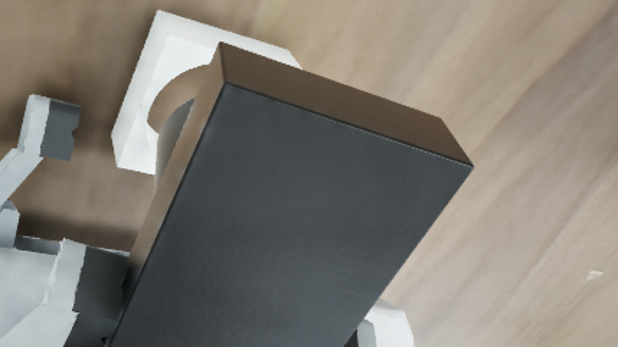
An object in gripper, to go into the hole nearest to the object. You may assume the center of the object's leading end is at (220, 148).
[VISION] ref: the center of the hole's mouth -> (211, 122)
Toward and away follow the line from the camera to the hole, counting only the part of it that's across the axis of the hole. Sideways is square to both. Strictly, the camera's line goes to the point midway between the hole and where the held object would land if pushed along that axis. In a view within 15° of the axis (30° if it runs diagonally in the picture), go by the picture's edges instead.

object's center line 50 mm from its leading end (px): (231, 268)
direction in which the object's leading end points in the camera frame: [-0.01, -0.55, 0.83]
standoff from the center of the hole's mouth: 22.1 mm
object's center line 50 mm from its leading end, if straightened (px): (271, 272)
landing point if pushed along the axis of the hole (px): (203, 109)

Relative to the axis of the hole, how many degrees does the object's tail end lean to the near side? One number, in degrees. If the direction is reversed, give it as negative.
+6

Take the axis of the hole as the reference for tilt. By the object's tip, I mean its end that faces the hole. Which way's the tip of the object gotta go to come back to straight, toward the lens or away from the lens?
Toward

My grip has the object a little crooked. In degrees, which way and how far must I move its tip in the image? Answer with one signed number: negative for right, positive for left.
9°

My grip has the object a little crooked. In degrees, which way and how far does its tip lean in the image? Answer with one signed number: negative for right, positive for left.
-9°

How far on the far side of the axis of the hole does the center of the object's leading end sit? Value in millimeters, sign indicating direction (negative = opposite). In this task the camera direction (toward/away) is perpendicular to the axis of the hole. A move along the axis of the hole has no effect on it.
-5.5

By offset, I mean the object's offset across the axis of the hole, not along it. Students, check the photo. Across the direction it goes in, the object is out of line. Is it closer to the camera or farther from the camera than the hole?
Closer
